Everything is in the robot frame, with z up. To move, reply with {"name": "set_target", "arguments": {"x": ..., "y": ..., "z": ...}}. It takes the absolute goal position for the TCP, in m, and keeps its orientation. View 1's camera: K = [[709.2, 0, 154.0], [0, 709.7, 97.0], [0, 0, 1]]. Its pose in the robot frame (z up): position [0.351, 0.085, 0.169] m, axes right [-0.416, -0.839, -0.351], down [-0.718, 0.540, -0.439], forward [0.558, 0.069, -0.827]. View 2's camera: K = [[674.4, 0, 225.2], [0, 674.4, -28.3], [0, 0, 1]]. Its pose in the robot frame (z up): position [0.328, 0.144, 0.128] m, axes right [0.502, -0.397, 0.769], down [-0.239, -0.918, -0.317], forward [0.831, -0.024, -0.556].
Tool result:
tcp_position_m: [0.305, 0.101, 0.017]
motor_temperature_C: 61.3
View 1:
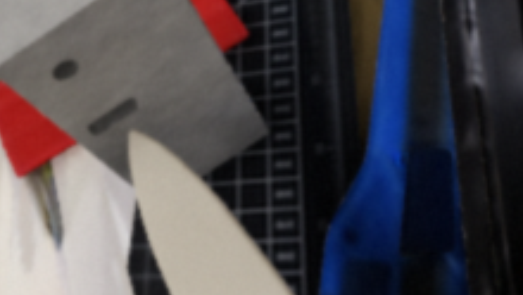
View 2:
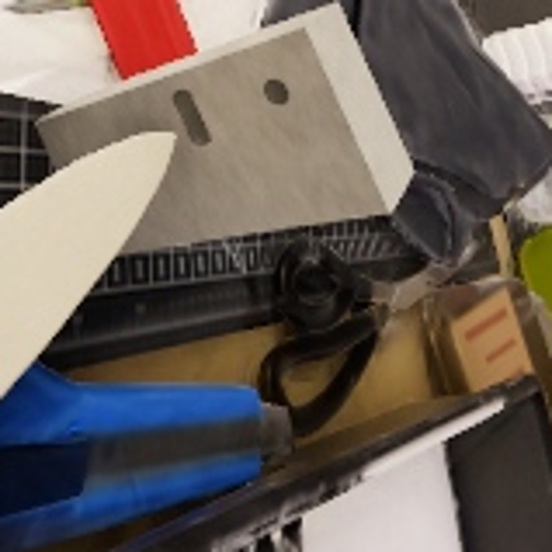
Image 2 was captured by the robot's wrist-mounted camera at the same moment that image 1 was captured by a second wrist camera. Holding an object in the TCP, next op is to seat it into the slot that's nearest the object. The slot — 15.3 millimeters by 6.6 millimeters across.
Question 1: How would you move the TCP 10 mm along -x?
{"name": "set_target", "arguments": {"x": 0.295, "y": 0.101, "z": 0.017}}

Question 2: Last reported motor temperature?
61.3 C
